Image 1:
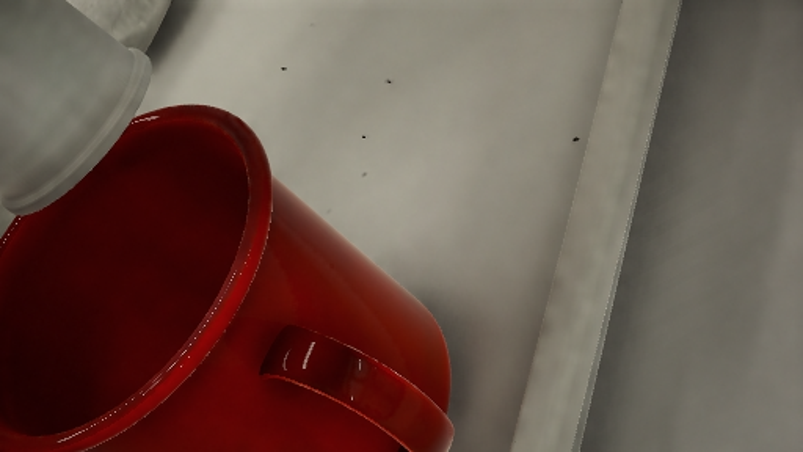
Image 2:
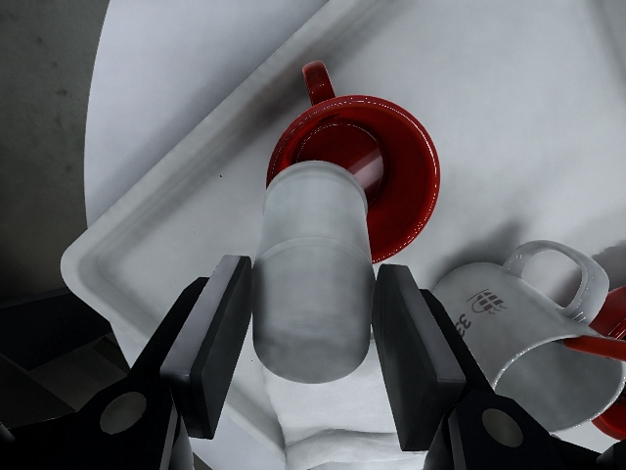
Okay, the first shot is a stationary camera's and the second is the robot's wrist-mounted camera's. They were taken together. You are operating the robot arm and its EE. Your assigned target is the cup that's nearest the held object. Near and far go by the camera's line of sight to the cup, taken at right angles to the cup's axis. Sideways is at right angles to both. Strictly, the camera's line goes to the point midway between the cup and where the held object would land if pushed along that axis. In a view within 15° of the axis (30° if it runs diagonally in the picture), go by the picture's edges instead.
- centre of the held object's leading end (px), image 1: [80, 135]
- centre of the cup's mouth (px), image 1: [103, 272]
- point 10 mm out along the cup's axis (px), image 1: [74, 249]
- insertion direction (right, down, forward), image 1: [0.59, 0.52, 0.61]
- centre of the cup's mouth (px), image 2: [353, 191]
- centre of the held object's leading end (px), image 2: [314, 210]
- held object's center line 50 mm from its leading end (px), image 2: [312, 293]
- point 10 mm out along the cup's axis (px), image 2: [356, 195]
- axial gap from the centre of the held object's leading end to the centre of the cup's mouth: 26.4 mm
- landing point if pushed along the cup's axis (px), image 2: [314, 197]
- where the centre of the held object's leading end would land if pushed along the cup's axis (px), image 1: [157, 199]
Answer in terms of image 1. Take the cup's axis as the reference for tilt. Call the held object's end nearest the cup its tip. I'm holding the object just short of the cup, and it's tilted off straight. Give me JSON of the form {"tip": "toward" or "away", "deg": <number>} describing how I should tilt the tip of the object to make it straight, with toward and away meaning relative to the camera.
{"tip": "away", "deg": 14}
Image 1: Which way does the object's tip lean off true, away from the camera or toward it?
Toward
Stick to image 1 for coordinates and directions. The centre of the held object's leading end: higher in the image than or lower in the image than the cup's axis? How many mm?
higher, 20.5 mm
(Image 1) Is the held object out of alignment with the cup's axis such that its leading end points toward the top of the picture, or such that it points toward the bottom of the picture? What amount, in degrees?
down, 2°
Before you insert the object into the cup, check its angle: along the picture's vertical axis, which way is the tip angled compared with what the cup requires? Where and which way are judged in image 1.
Down
